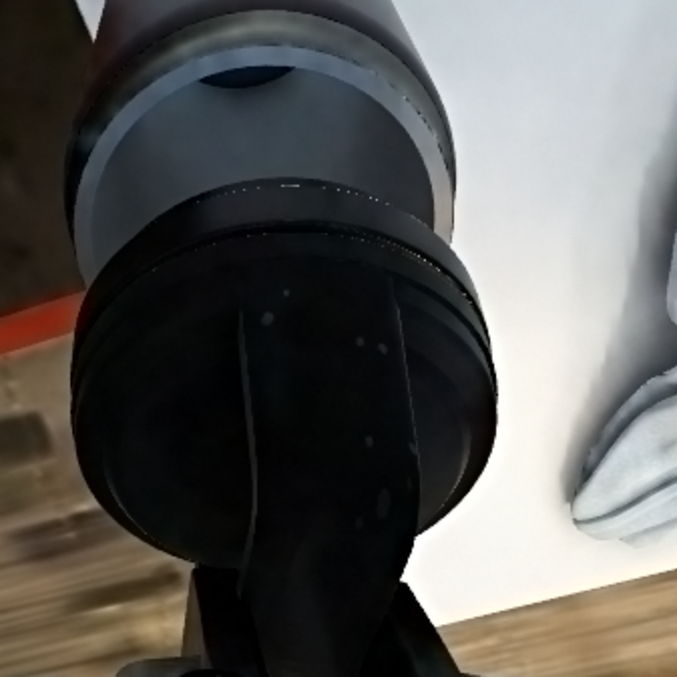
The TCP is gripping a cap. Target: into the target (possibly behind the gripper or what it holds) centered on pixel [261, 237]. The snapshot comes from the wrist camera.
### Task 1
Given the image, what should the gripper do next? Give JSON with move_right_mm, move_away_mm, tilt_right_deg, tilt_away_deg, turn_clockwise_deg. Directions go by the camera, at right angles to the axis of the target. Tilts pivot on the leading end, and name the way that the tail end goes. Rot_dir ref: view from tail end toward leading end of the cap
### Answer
{"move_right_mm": -0.5, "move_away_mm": -10.5, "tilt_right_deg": 0, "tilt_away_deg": -10, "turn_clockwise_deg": 0}
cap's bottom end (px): (272, 328)
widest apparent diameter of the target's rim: 346 px
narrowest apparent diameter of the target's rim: 312 px
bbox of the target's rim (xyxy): [90, 65, 434, 379]
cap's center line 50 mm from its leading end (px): (290, 529)
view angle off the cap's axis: 41 deg
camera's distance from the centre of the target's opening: 22.7 cm
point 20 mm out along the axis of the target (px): (265, 284)
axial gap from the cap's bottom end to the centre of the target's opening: 19.0 mm
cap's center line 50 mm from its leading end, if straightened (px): (289, 489)
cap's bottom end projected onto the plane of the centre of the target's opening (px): (268, 282)
